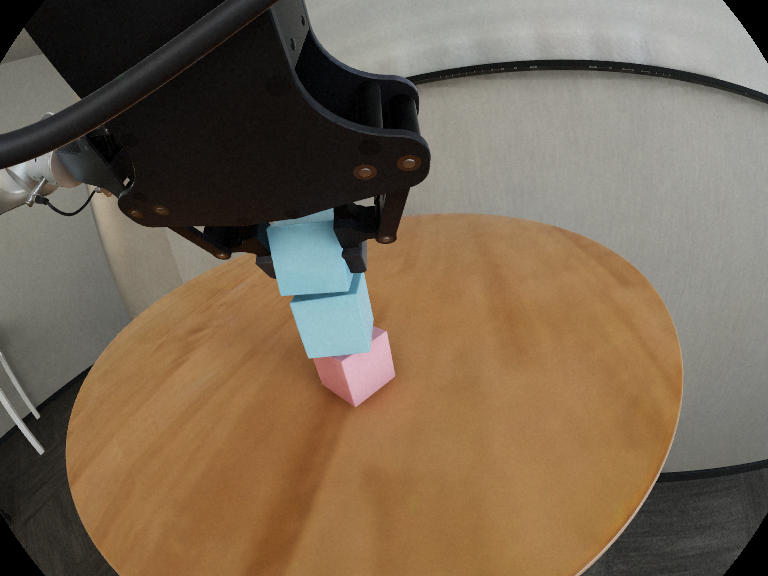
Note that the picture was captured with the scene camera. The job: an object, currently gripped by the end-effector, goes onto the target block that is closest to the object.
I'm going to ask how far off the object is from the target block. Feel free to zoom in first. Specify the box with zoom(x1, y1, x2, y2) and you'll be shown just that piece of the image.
zoom(260, 190, 420, 350)
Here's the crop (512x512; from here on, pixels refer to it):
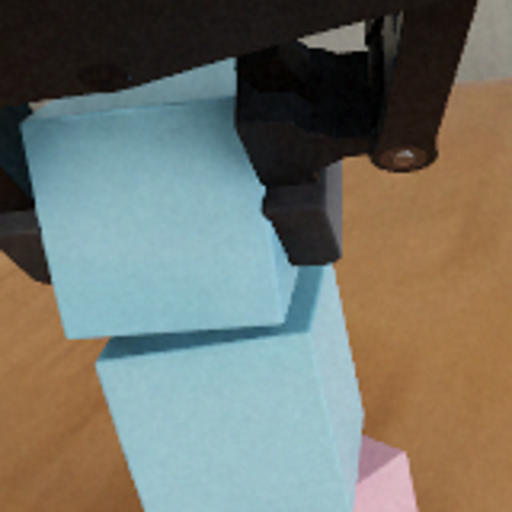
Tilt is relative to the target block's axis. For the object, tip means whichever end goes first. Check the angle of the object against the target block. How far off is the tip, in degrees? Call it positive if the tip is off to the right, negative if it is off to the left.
-4°
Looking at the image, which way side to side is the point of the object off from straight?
Left
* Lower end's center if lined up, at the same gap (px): [214, 284]
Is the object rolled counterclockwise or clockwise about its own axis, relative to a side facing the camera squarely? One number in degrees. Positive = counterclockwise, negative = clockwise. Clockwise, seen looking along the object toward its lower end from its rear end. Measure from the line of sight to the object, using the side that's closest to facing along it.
-16
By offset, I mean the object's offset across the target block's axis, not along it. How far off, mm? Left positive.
3 mm
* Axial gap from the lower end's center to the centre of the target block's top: 3 mm
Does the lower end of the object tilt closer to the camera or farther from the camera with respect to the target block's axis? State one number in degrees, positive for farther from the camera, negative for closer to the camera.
2
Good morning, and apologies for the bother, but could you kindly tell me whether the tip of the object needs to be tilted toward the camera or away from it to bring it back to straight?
Toward
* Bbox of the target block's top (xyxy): [91, 247, 330, 362]
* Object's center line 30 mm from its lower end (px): [159, 82]
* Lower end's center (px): [194, 287]
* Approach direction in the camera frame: [0.16, 0.90, 0.40]
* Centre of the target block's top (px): [218, 300]
